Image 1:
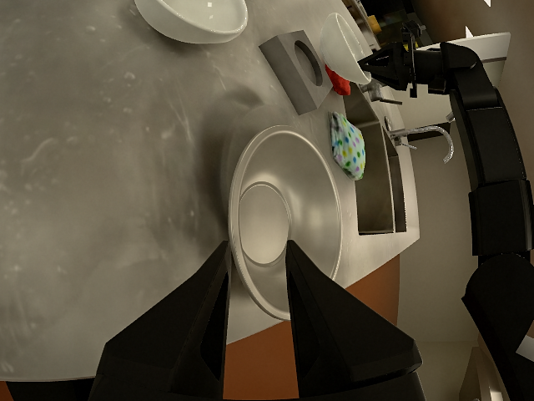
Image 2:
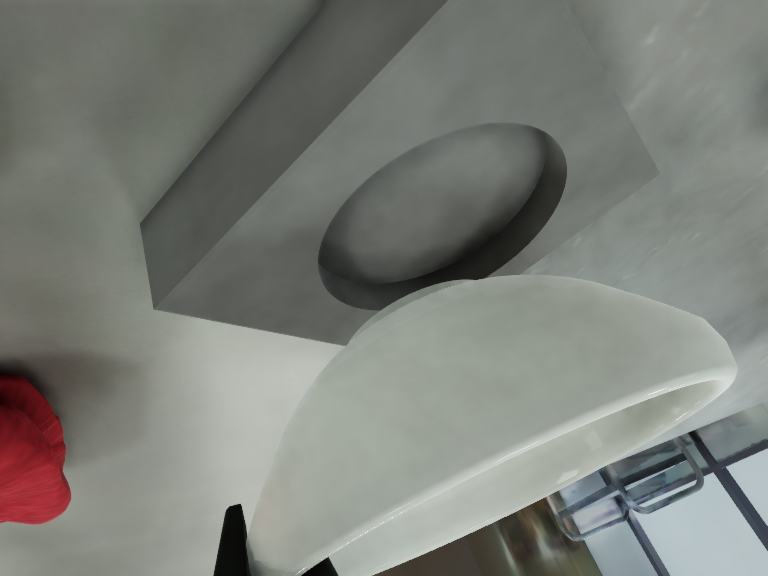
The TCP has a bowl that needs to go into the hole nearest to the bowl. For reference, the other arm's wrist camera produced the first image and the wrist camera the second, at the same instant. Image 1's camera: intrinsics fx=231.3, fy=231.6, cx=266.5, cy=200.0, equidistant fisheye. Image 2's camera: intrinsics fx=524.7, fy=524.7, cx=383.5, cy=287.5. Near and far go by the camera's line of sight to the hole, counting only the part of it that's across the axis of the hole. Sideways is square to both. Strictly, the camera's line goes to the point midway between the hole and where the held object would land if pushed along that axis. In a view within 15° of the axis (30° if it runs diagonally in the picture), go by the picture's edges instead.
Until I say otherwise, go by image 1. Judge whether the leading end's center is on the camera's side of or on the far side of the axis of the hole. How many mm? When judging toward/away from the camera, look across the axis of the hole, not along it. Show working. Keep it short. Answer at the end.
Image 1: leading end at (327, 57), hole at (309, 62)
Image 2: leading end at (420, 330), hole at (445, 233)
Let g be the gap along the axis, d the offset away from image 1's camera, and s the offset downward in image 1
s ≈ 3.6 mm
In image 1 it looks 29.7 mm out along the axis: 0.95 g + 0.32 d = 29.7
In image 2 it looks -20.3 mm across the axis (right is positive): -0.97 d - 0.25 s = -20.3
Solving: g = 24.5 mm, d = 20.0 mm
So: far side, 20.0 mm
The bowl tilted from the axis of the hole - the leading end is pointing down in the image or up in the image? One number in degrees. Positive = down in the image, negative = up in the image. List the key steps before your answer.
Leading end at (327, 57)
50 mm back along its center line: (354, 46)
If it were straight, that would be at (355, 46)
The difference has a component of 0.5 px up in the image
At about 0.64 px/mm, that's 0.5 / 0.64 = 0.8 mm
Its rear end leans asin(0.8 / 50) = 1° that way, so its leading end points down in the image
So: 1
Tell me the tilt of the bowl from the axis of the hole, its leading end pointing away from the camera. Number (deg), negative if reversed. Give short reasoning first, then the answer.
If it were straight, the bowl would be seen about 76° from end-on
It's seen about 74° from end-on
Its rear end leans 76 - 74 = 2° towards the camera, so its leading end points away from the camera
So: 2
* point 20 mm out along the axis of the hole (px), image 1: (320, 58)
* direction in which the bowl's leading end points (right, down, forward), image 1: [-0.74, 0.12, 0.66]
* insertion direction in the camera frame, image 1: [-0.76, 0.12, 0.64]
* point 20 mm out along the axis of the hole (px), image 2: (473, 283)
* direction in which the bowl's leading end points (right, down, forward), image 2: [-0.38, -0.78, 0.50]
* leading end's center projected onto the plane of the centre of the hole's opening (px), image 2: (391, 266)
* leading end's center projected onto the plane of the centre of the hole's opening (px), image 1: (314, 63)
